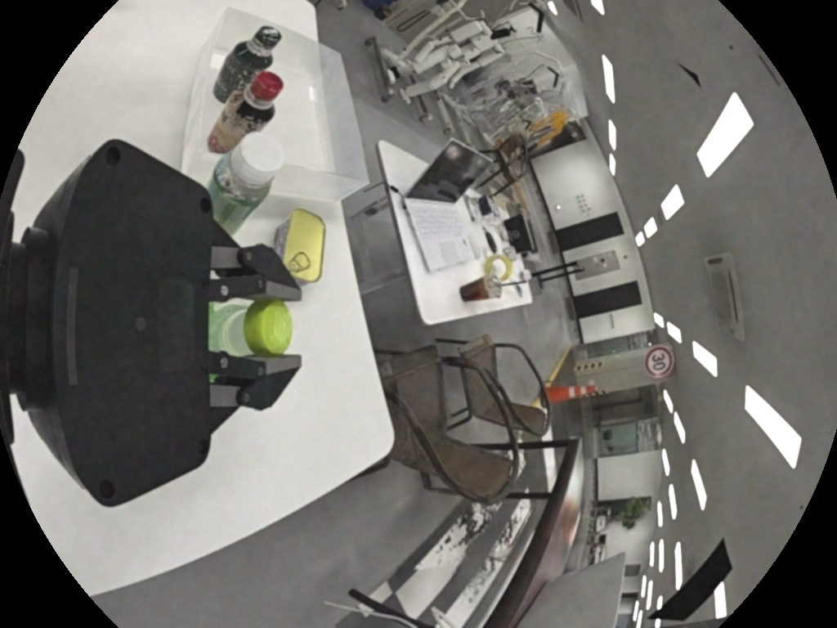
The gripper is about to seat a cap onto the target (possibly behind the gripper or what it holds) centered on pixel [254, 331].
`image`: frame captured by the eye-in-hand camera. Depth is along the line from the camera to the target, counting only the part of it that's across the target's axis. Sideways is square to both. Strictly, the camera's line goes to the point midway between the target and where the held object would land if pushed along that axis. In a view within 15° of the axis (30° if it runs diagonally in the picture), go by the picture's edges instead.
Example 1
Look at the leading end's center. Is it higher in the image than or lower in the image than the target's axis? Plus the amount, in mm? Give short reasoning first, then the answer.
Leading end at [261, 327], target at [254, 331]
Gap along the axis ≈ 11.8 mm
Pushed straight on, it lands at [254, 331]
Its miss has a component of 0.6 px toward the top of the picture
Scale that way ≈ 1.77 px/mm
Offset = 0.6 / 1.77 = 0.3 mm
Final answer: higher, 0.3 mm
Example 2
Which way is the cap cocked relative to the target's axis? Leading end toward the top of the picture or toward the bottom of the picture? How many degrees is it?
up, 18 deg
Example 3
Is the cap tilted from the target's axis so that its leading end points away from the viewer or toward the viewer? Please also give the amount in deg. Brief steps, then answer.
Leading end at [261, 327]
10 mm back along its center line: [276, 327]
If it were straight, that would be at [269, 324]
The difference has a component of 6.2 px away from the viewer
At about 1.67 px/mm, that's 6.2 / 1.67 = 3.7 mm
Its rear end leans asin(3.7 / 10) = 22° that way, so its leading end points toward the viewer
Final answer: toward, 22 deg
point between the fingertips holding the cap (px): [281, 328]
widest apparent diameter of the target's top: 46 px
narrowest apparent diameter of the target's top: 40 px
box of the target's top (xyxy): [233, 309, 273, 354]
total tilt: 29 deg
